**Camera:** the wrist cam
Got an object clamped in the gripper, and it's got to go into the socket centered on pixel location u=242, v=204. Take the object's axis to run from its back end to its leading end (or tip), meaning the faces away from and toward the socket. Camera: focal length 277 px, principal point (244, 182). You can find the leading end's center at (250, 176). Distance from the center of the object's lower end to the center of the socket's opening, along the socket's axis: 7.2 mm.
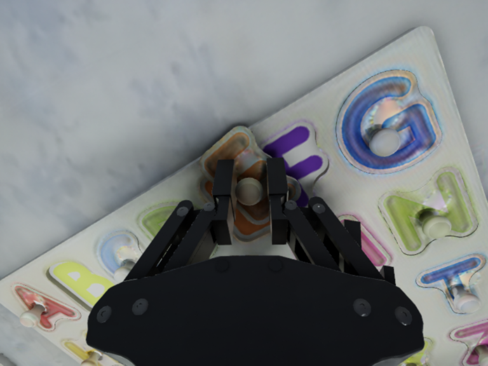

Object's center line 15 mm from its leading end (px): (249, 186)
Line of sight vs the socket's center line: 30°
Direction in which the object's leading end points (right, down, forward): [0.06, -0.32, 0.95]
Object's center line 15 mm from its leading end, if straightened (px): (248, 190)
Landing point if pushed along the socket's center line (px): (251, 170)
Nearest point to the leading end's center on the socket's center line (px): (241, 211)
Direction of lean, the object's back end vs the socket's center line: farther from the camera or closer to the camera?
Closer
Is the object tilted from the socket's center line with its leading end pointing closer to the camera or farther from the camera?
Farther
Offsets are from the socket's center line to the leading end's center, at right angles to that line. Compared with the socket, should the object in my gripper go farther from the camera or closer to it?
It should go farther from the camera.
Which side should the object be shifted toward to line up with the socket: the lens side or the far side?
the far side
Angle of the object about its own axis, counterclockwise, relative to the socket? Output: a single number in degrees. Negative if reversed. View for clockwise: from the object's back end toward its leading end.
+8
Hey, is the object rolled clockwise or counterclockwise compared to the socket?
Counterclockwise
